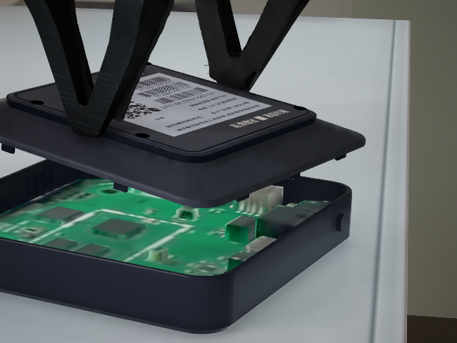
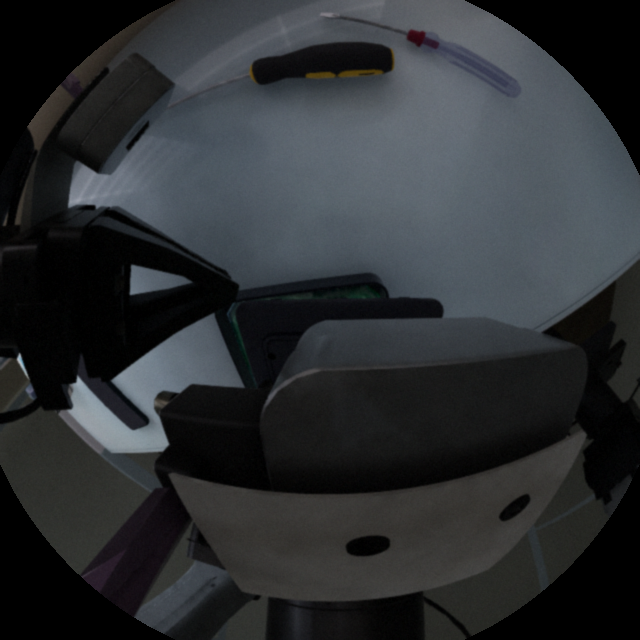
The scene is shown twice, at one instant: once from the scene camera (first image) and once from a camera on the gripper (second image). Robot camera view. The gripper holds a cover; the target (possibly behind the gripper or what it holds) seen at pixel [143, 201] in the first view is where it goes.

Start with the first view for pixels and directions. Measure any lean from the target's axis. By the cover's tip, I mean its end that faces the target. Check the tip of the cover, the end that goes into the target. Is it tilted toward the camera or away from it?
Away from it
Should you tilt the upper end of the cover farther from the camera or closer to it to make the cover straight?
farther
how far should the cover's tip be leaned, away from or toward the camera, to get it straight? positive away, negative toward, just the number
-3°
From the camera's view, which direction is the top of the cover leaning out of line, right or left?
Right
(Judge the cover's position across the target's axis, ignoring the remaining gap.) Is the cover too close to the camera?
No.
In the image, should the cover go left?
Yes
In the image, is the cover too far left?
No
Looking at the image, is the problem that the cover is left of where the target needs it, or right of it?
It's right of it.
